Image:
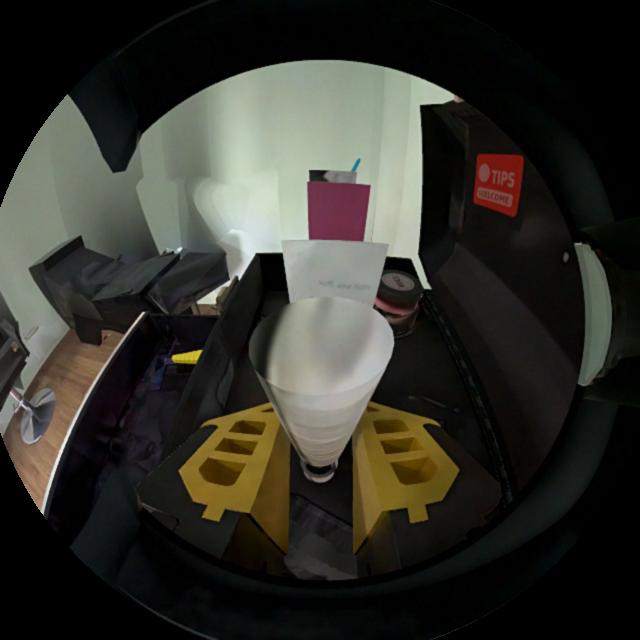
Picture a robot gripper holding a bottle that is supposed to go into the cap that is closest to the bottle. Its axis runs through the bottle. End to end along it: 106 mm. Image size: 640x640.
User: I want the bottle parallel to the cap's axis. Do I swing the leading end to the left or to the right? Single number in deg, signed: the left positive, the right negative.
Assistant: 0
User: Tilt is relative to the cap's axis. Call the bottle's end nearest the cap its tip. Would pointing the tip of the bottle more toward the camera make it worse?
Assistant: No
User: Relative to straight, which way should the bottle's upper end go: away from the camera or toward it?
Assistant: Its upper end should go away from the camera.
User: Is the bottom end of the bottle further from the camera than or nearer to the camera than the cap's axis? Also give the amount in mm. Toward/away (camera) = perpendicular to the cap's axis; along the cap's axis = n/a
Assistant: further, 1.8 mm
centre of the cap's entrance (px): [319, 460]
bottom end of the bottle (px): [319, 454]
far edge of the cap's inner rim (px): [319, 447]
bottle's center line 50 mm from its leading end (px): [320, 427]
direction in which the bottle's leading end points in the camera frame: [-0.01, 0.72, 0.69]
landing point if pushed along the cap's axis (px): [319, 458]
